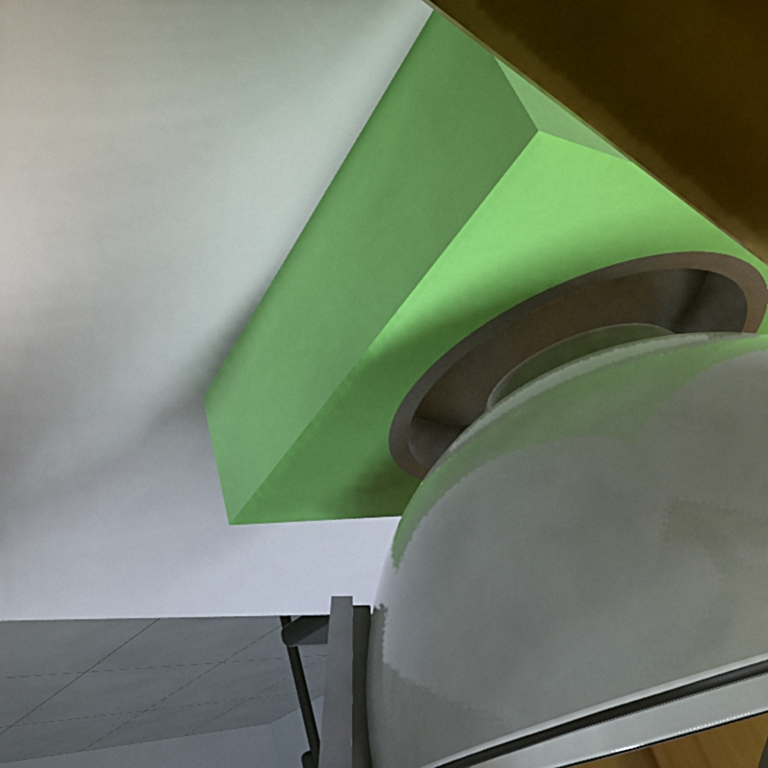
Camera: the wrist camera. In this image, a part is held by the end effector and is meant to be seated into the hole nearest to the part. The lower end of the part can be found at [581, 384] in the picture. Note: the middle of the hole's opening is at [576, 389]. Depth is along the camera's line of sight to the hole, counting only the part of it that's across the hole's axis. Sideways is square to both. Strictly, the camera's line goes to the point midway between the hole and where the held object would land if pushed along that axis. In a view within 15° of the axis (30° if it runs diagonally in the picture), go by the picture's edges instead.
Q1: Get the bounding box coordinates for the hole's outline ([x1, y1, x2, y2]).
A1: [408, 268, 747, 477]
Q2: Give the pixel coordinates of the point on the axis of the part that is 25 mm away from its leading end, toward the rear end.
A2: [630, 497]
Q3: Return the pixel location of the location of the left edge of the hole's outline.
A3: [420, 463]
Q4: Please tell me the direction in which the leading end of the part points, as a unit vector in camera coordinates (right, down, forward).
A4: [-0.23, -0.83, 0.50]
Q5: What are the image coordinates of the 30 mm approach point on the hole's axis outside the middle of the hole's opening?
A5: [640, 517]
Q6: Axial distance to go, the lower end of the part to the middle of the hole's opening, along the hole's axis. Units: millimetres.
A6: 3.3 mm
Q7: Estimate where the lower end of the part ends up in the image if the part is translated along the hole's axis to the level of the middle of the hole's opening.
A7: [574, 370]
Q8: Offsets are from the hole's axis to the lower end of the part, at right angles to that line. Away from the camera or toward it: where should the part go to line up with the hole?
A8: Away from it
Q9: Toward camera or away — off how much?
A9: 8.7 mm toward the camera.
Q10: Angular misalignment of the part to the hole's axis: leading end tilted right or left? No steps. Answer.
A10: right
